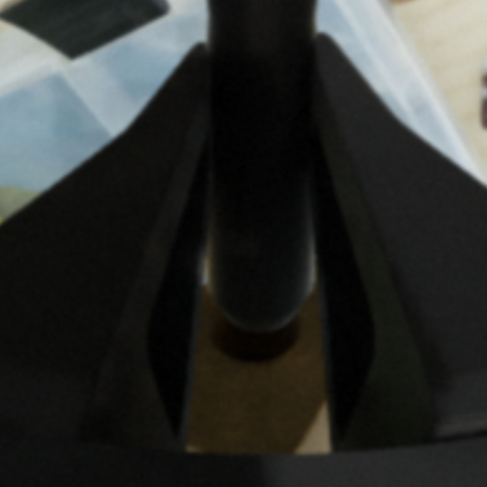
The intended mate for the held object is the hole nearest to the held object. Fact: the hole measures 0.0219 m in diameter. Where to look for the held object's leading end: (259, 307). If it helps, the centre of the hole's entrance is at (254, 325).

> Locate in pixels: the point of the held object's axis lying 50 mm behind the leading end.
(260, 114)
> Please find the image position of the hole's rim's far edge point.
(252, 291)
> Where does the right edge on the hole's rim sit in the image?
(301, 323)
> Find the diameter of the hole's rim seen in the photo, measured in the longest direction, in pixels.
94 px
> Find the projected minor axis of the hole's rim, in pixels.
70 px
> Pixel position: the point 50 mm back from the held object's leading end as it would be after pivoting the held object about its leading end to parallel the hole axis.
(253, 128)
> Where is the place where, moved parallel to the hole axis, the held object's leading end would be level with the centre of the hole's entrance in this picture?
(261, 362)
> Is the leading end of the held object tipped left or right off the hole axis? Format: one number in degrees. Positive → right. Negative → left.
-1
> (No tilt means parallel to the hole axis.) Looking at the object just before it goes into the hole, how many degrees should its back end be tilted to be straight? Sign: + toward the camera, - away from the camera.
+5°
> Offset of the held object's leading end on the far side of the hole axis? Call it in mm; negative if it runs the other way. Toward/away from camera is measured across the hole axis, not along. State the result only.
-11
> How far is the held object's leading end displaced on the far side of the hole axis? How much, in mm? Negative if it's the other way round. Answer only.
-11
